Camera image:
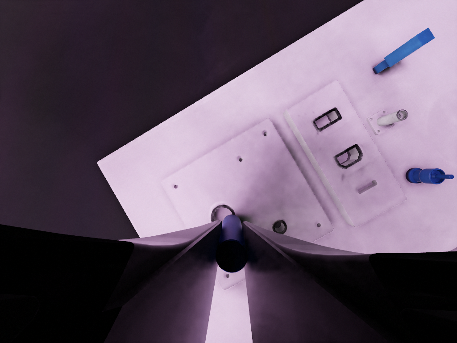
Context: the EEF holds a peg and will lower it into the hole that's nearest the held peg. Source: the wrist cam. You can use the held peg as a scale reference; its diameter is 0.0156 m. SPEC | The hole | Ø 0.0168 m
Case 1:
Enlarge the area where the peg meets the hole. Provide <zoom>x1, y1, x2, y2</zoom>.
<zoom>190, 180, 290, 280</zoom>
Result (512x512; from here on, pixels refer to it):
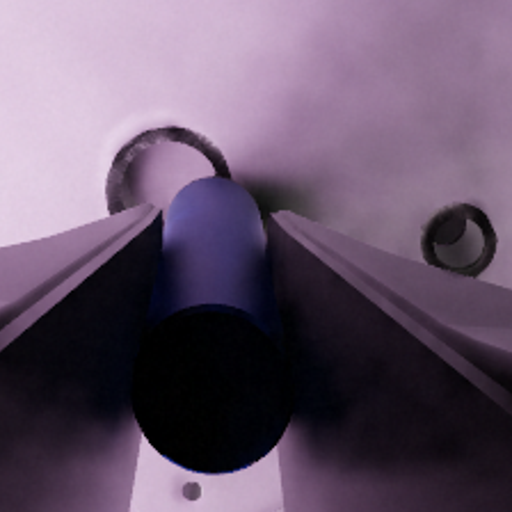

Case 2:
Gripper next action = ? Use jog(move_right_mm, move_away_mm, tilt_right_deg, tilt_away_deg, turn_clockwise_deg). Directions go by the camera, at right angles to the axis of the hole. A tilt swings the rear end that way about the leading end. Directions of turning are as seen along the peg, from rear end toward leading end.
jog(-7.7, -3.4, 0, 4, 0)

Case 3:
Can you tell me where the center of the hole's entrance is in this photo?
(170, 191)

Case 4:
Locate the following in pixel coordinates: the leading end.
(213, 223)

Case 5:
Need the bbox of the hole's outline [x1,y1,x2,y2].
[120, 141, 219, 240]

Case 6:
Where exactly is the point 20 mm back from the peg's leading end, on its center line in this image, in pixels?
(213, 271)

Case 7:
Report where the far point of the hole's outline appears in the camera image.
(165, 240)

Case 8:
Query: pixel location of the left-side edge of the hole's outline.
(120, 185)

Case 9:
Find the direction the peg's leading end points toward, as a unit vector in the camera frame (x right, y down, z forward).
[0.03, 0.06, 1.00]

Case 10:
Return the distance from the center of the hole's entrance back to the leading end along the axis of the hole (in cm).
0.3

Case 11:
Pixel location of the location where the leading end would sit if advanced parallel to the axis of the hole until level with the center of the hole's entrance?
(213, 215)
